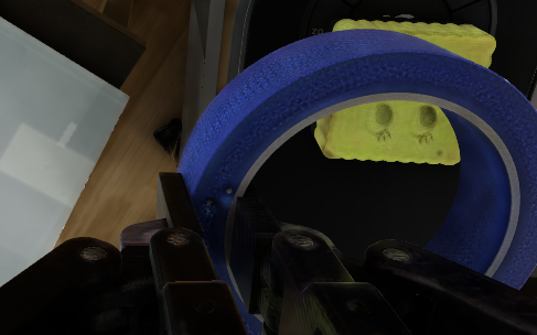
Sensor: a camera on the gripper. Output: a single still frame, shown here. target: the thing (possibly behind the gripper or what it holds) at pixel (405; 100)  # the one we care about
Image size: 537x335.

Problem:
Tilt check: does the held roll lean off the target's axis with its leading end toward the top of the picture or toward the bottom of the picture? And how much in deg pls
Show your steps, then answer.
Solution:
Leading end at [337, 190]
20 mm back along its center line: [364, 224]
If it were straight, that would be at [356, 227]
The difference has a component of 2.8 px toward the top of the picture
At about 3.03 px/mm, that's 2.8 / 3.03 = 0.9 mm
Its rear end leans asin(0.9 / 20) = 3° that way, so its leading end points toward the bottom of the picture
Final answer: down, 3 degrees
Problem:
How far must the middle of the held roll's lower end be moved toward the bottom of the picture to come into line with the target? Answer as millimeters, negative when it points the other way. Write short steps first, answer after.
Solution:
Leading end at [337, 190], target at [405, 100]
Gap along the axis ≈ 36.1 mm
Pushed straight on, it lands at [311, 140]
Its miss has a component of 42.7 px toward the bottom of the picture
Scale that way ≈ 2.56 px/mm
Offset = 42.7 / 2.56 = 16.7 mm
Final answer: -16.7
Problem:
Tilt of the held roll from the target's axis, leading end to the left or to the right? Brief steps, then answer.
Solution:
Leading end at [337, 190]
20 mm back along its center line: [364, 224]
If it were straight, that would be at [356, 227]
The difference has a component of 7.7 px to the right
At about 3.64 px/mm, that's 7.7 / 3.64 = 2.1 mm
Its rear end leans asin(2.1 / 20) = 6° that way, so its leading end points to the left
Final answer: left
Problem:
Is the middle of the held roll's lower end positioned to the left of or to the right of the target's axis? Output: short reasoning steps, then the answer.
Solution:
Leading end at [337, 190], target at [405, 100]
Gap along the axis ≈ 36.1 mm
Pushed straight on, it lands at [311, 140]
Its miss has a component of 86.4 px to the left
Scale that way ≈ 2.83 px/mm
Offset = 86.4 / 2.83 = 30.5 mm
Final answer: left
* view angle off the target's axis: 30 degrees
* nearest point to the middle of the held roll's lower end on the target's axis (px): [450, 146]
